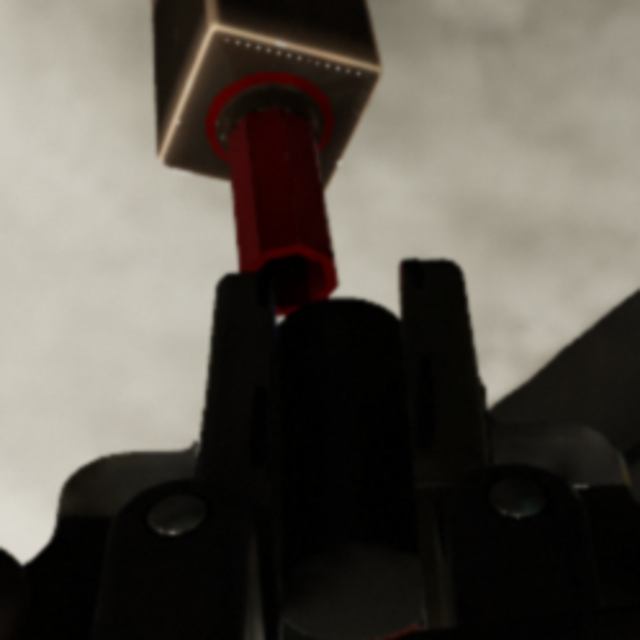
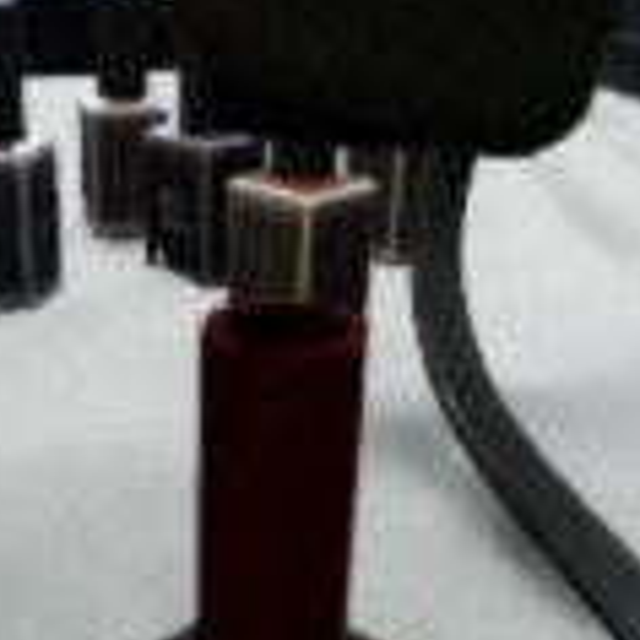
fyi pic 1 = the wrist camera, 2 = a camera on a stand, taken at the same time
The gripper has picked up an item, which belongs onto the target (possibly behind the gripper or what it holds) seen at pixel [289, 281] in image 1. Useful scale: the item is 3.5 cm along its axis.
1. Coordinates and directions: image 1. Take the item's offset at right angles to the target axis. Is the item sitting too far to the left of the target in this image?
No
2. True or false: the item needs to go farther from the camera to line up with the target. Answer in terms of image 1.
True
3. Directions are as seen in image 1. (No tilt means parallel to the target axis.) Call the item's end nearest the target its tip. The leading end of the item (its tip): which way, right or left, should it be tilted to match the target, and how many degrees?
Left, 3°
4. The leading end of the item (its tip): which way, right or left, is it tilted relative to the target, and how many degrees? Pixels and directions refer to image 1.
Right, 3°
